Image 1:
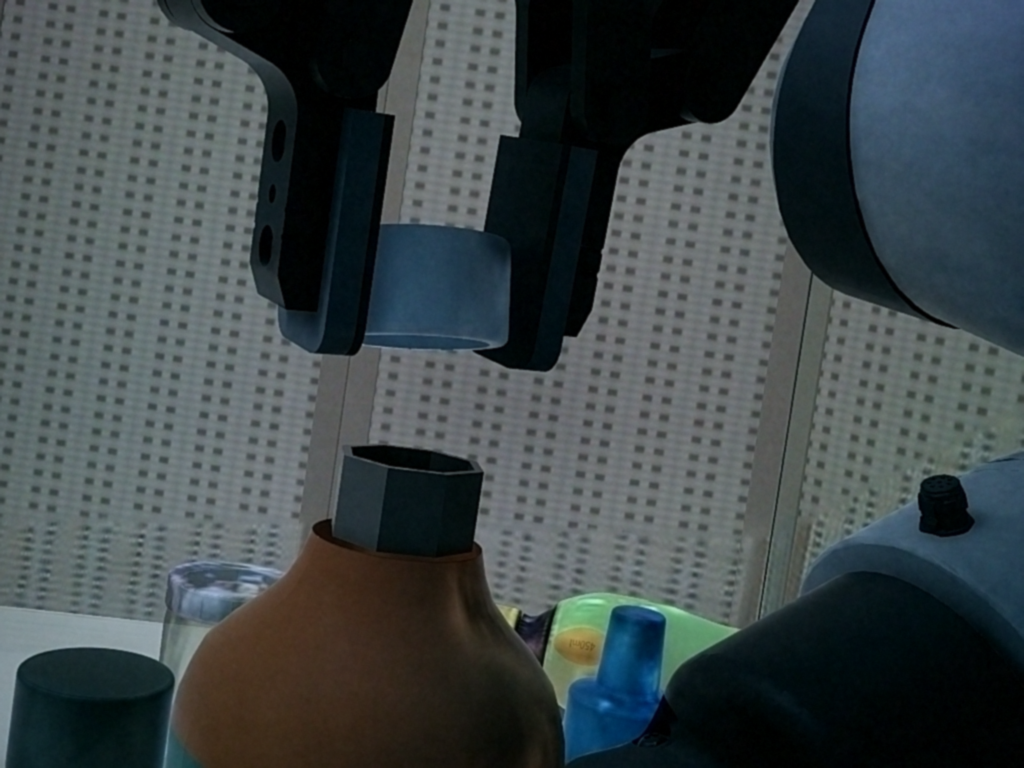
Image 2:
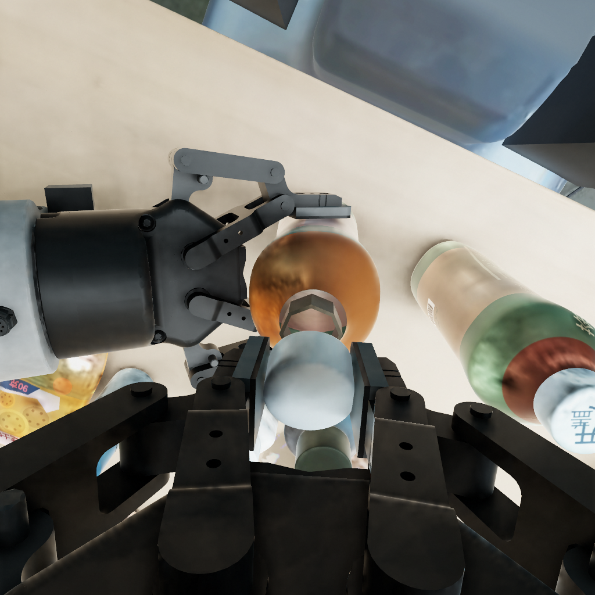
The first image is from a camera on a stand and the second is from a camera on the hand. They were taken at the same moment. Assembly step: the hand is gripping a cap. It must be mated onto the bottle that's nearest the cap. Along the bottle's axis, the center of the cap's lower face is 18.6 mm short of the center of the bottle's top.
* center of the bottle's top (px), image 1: (412, 457)
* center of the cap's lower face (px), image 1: (417, 342)
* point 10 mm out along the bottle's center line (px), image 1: (421, 397)
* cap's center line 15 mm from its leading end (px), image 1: (421, 251)
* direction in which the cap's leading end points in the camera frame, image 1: [-0.03, 1.00, -0.07]
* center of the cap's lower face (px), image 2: (310, 364)
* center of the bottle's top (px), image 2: (310, 334)
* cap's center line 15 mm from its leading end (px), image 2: (309, 393)
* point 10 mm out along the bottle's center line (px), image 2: (310, 345)
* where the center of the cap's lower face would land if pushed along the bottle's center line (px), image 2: (311, 342)
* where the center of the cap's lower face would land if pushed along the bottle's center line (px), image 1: (401, 453)
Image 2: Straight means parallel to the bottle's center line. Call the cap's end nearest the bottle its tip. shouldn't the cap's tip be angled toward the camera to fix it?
no
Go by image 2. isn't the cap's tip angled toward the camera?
yes
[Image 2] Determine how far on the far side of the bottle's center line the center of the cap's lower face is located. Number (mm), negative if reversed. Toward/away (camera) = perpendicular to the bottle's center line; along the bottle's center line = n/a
3.5
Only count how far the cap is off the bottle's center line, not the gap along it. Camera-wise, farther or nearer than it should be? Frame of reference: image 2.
Farther
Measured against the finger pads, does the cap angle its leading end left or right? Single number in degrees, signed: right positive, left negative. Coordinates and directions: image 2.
0
